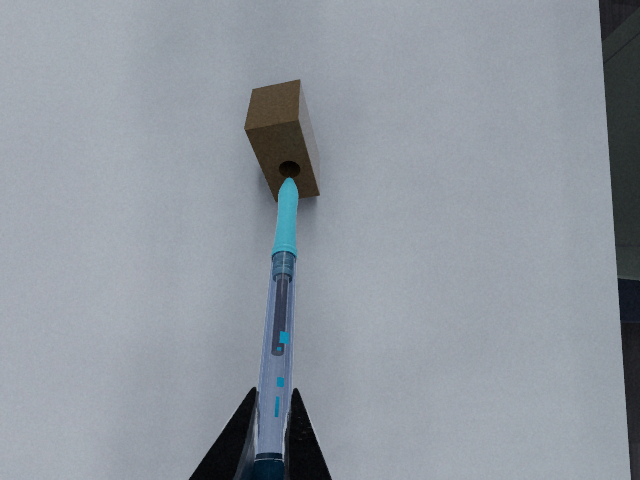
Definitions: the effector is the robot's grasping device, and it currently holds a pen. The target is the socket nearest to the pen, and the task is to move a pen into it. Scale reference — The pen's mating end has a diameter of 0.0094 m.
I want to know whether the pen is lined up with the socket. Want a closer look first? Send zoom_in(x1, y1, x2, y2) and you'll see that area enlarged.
zoom_in(240, 120, 340, 220)
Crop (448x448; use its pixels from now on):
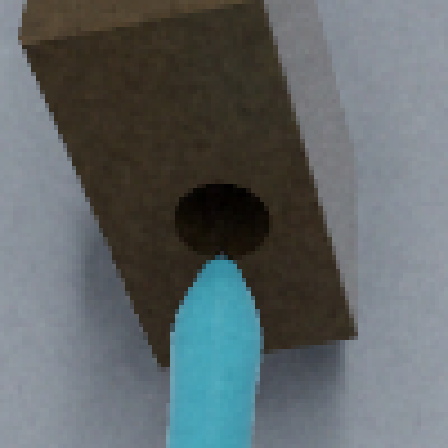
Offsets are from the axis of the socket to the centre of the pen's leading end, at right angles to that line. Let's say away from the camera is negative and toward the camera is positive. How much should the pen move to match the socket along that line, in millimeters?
-1.9 mm
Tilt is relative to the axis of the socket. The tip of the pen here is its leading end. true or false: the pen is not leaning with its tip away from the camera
false
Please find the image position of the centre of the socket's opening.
(222, 221)
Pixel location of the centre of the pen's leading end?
(223, 245)
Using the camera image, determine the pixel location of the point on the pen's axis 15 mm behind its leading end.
(217, 331)
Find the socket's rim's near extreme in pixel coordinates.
(224, 182)
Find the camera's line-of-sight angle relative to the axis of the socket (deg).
40
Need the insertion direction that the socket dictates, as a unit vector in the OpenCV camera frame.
[-0.01, -0.78, 0.63]
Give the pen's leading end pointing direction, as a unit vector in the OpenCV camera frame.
[-0.02, -0.73, 0.68]
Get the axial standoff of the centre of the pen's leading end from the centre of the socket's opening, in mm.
6.3
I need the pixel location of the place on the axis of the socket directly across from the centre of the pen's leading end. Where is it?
(219, 258)
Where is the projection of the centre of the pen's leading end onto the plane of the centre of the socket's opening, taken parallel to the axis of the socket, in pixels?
(225, 208)
